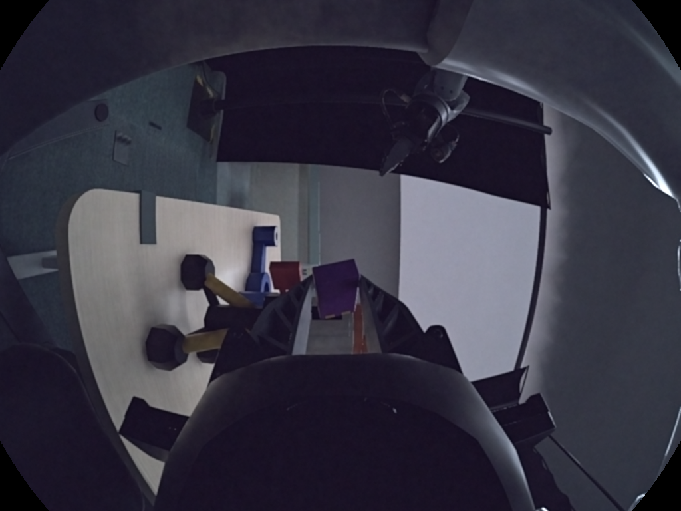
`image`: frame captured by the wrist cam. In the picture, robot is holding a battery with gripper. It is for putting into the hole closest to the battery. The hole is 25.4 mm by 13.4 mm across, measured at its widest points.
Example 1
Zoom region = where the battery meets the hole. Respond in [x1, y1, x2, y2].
[280, 220, 430, 370]
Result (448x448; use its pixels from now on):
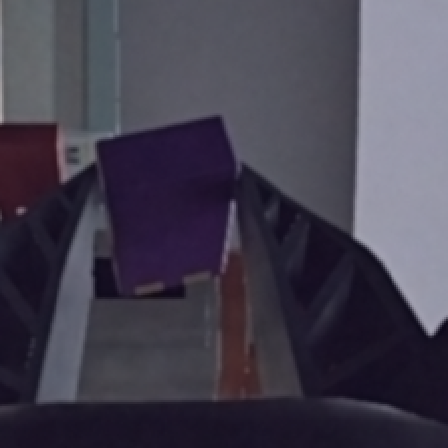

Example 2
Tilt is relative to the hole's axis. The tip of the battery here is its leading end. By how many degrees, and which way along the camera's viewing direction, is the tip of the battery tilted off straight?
12° away from the camera

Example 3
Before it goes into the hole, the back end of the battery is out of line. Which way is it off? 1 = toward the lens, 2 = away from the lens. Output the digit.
1

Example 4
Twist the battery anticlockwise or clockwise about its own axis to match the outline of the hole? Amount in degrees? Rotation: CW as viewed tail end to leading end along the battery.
Clockwise, 13°

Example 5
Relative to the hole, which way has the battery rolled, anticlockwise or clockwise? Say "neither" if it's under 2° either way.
Anticlockwise

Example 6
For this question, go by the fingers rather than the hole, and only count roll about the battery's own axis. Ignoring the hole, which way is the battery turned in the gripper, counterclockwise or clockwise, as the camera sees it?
It's turned counterclockwise in the gripper.

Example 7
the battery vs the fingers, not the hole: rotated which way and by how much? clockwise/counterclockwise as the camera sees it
counterclockwise, 14°

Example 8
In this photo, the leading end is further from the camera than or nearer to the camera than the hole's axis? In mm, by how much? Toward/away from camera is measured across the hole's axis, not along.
Nearer, 12 mm

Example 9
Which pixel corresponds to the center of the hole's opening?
[136, 277]

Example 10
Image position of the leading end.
[166, 264]

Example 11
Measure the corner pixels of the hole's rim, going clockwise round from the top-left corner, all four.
[89, 256], [185, 256], [186, 299], [86, 298]

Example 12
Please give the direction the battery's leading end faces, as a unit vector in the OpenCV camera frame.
[-0.01, 0.57, 0.82]

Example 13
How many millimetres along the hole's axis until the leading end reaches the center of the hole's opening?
22 mm

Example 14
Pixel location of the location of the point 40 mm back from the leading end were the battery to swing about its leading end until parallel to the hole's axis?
[167, 140]

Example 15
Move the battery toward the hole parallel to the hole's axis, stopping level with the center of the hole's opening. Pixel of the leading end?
[166, 315]
